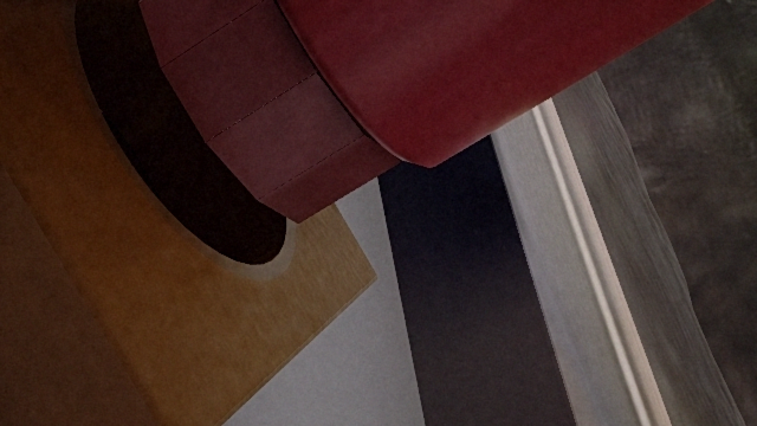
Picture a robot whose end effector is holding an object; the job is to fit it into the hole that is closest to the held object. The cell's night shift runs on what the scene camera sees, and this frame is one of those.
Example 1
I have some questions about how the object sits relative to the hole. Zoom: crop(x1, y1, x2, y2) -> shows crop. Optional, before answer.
crop(0, 0, 420, 420)
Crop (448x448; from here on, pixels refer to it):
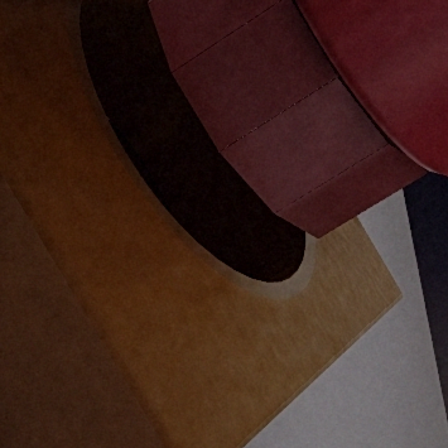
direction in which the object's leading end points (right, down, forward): [-0.83, 0.49, 0.26]
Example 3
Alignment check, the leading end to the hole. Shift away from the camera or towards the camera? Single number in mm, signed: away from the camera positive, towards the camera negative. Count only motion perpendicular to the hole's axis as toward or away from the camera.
-0.7
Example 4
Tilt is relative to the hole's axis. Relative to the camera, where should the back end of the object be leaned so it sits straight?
Toward the camera
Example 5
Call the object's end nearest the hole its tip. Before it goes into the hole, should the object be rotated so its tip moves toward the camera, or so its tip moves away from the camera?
It should be rotated so its tip moves away from the camera.
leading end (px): [250, 100]
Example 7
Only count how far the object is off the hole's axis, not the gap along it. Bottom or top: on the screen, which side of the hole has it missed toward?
bottom
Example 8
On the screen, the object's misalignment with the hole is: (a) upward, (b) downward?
(b) downward
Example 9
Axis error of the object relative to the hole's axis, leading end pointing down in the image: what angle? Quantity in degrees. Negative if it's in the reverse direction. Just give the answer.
0.3
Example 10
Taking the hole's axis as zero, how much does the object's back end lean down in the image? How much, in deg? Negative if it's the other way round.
-0.3
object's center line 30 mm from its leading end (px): [379, 18]
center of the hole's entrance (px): [201, 126]
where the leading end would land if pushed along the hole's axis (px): [205, 129]
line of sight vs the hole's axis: 67.2 deg
